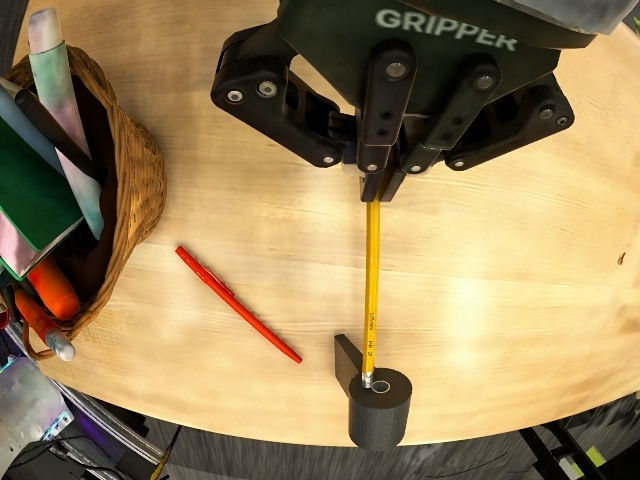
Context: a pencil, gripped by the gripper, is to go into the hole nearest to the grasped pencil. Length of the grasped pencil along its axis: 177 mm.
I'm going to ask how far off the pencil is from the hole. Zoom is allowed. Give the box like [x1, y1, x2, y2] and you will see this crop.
[300, 330, 400, 430]
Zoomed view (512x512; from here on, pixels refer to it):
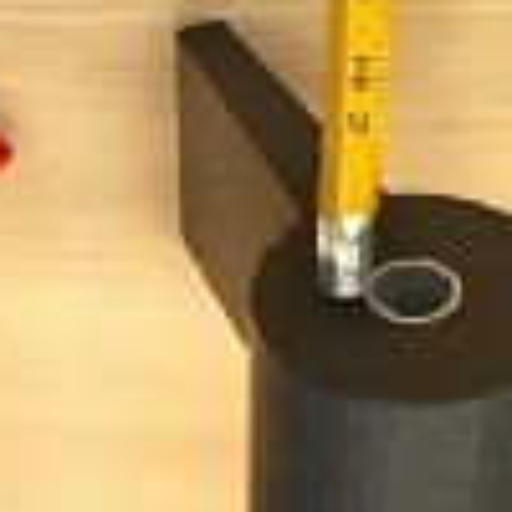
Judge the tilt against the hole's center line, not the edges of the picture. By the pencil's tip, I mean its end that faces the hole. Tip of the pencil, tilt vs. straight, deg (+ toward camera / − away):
2°
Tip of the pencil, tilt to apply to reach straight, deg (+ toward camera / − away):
-2°
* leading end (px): (343, 279)
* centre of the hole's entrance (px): (413, 289)
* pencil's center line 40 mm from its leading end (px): (358, 38)
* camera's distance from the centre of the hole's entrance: 22.7 cm
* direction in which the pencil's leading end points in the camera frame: [0.02, 0.98, 0.22]
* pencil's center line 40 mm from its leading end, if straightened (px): (352, 44)
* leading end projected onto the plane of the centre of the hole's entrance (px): (343, 289)
